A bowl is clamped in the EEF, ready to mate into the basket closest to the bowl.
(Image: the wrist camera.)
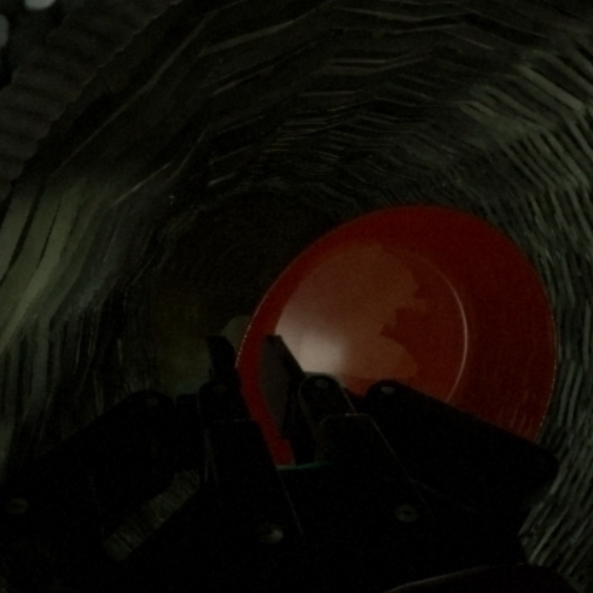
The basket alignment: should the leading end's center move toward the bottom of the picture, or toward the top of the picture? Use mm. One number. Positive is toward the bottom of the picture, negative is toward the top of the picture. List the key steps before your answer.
Leading end at (373, 354), basket at (338, 377)
Gap along the axis ≈ 35.3 mm
Pushed straight in, it lands at (348, 333)
Its miss has a component of 44.4 px toward the top of the picture
Scale that way ≈ 2.01 px/mm
Offset = 44.4 / 2.01 = 22.1 mm
So: 22.1

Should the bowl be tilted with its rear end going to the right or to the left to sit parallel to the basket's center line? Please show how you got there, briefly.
Leading end at (373, 354)
30 mm back along its center line: (396, 378)
If it were straight, that would be at (400, 378)
The difference has a component of 4.0 px to the left
At about 2.52 px/mm, that's 4.0 / 2.52 = 1.6 mm
Its rear end leans asin(1.6 / 30) = 3° that way, so its leading end points to the right
So: Right
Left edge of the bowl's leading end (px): (262, 352)
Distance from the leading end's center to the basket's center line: 22.2 mm
